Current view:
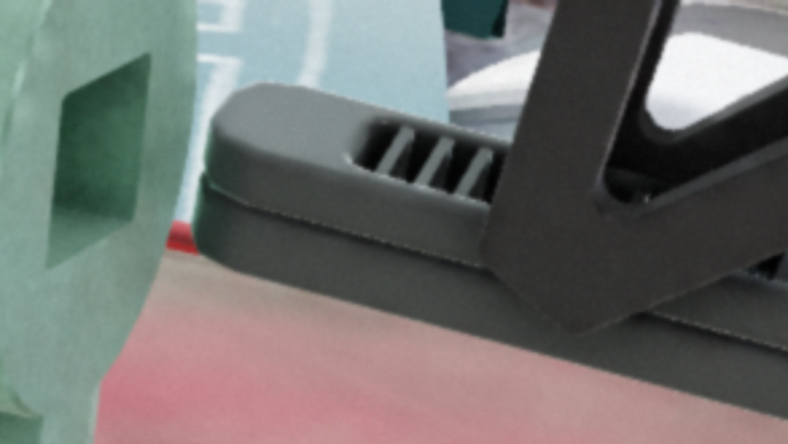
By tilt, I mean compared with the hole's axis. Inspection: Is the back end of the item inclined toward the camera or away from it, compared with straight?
The back end is inclined 9.3° away from the camera.
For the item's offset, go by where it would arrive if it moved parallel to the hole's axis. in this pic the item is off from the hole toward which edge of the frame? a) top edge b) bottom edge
a
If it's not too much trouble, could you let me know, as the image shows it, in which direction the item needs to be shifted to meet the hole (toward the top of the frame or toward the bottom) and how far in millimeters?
Toward the bottom of the frame, 2 mm
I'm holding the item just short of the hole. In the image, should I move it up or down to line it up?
down
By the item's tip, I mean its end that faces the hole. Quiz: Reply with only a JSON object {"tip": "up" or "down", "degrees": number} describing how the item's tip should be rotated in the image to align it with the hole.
{"tip": "down", "degrees": 3.2}
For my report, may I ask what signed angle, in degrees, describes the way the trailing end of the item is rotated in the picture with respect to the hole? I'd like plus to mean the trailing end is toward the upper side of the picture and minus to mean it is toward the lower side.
-3.2°
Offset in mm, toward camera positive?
-8 mm
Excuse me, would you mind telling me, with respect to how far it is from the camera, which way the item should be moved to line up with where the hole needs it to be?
Nearer the camera
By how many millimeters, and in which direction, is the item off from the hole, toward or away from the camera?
8 mm away from the camera
